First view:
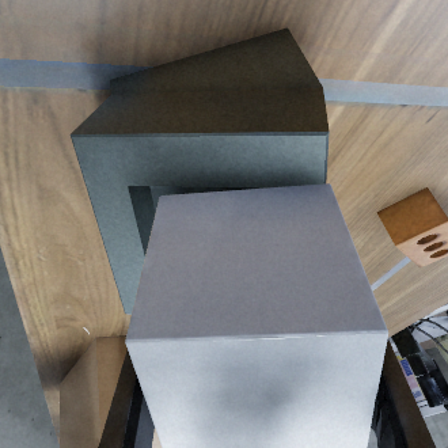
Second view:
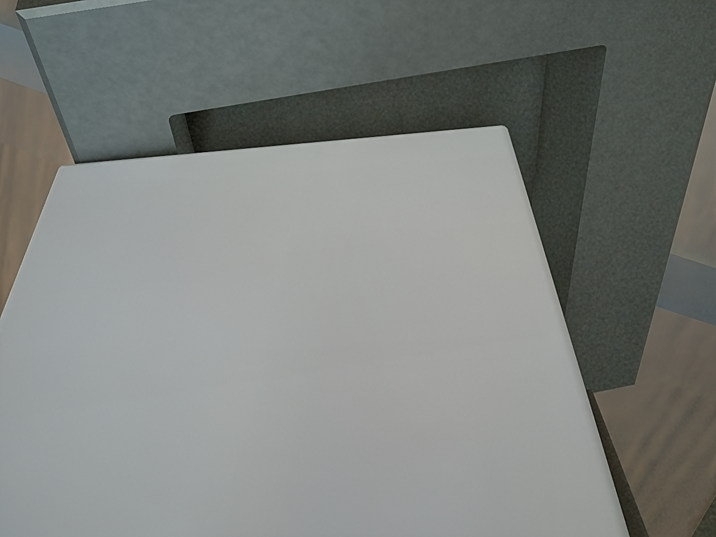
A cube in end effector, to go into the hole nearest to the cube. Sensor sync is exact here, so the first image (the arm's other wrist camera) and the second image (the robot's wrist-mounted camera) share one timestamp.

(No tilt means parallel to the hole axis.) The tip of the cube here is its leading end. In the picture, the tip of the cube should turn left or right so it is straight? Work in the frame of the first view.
right

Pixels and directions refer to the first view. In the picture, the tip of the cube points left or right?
left

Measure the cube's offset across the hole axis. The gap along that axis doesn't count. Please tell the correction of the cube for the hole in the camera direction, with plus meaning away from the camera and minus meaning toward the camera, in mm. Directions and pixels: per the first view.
+7.7 mm

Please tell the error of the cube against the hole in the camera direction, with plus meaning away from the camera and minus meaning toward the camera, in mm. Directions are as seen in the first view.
-7.7 mm

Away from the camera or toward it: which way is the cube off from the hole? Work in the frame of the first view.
toward

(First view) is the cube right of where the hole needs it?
yes

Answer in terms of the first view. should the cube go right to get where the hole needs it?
no

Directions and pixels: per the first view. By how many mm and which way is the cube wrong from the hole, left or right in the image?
16.1 mm right
